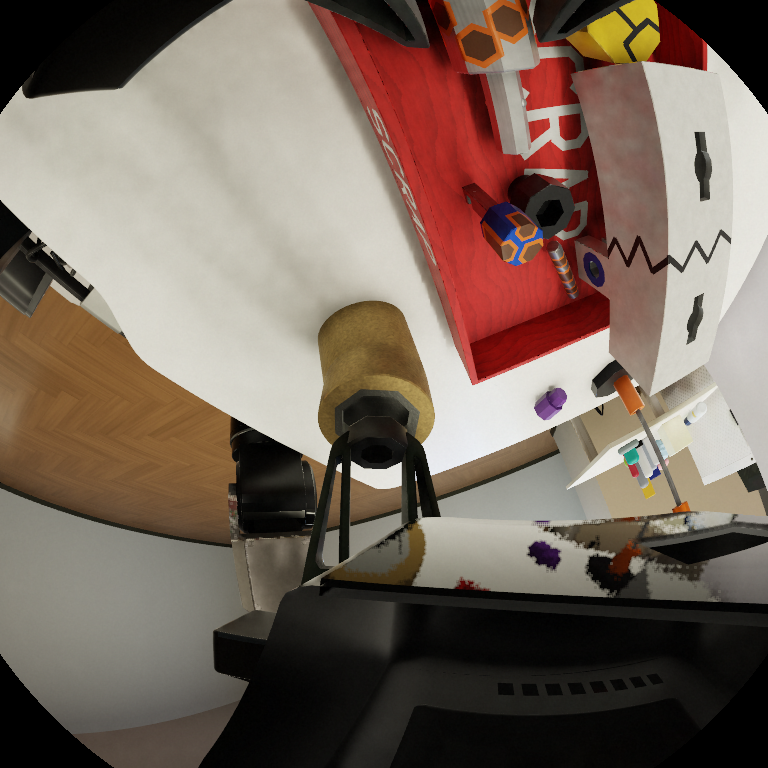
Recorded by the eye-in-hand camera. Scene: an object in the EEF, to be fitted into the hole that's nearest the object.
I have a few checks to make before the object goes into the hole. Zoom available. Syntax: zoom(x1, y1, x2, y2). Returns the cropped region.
zoom(290, 360, 420, 490)
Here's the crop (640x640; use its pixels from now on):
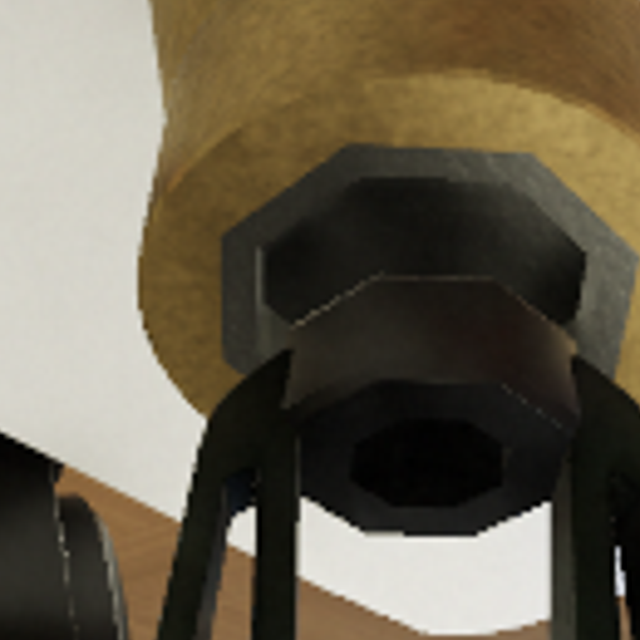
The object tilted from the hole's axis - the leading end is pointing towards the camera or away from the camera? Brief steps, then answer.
If it were straight, the object would be seen about 45° from end-on
It's seen about 52° from end-on
Its back end leans 52 - 45 = 7° away from the camera, so its leading end points towards the camera
Final answer: Towards
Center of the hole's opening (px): [425, 310]
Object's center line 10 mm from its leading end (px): [429, 455]
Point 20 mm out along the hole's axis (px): [428, 482]
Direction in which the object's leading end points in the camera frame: [-0.03, -0.68, 0.73]
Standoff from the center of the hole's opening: 4.4 mm
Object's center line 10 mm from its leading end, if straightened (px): [428, 447]
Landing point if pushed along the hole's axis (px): [426, 326]
